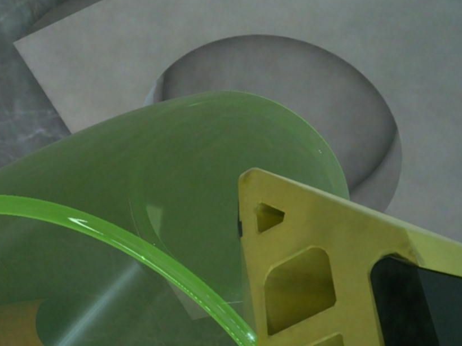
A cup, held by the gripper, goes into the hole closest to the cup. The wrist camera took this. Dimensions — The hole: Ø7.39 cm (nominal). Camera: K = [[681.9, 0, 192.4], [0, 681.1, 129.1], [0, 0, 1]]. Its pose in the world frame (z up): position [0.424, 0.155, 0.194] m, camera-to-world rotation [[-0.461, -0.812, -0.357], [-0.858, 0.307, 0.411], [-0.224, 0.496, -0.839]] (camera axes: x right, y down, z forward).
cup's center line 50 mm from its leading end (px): (161, 299)
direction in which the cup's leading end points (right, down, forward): [0.36, -0.33, 0.87]
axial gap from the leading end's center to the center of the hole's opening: 13.4 mm
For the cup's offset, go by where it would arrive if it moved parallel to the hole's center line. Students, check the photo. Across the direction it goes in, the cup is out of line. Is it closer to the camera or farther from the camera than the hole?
Farther
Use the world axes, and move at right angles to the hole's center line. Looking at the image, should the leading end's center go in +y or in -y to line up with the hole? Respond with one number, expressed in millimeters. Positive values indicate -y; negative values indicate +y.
7.3
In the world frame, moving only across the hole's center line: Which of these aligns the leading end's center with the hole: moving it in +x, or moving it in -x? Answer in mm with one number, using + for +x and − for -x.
2.1
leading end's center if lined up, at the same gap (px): (257, 184)
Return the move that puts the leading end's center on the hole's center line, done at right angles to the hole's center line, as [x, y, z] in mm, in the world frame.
[2.1, -7.3, 0.0]
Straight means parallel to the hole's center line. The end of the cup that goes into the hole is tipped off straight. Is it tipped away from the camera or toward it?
away
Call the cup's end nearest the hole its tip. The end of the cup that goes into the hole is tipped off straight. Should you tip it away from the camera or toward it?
toward
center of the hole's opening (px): (263, 157)
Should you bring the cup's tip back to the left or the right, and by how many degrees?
The left, 10°
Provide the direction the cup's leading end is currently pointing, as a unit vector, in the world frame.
[-0.21, -0.05, -0.98]
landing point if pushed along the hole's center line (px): (244, 171)
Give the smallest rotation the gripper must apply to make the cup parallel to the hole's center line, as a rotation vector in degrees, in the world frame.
[3, -12, 0]
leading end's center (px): (235, 198)
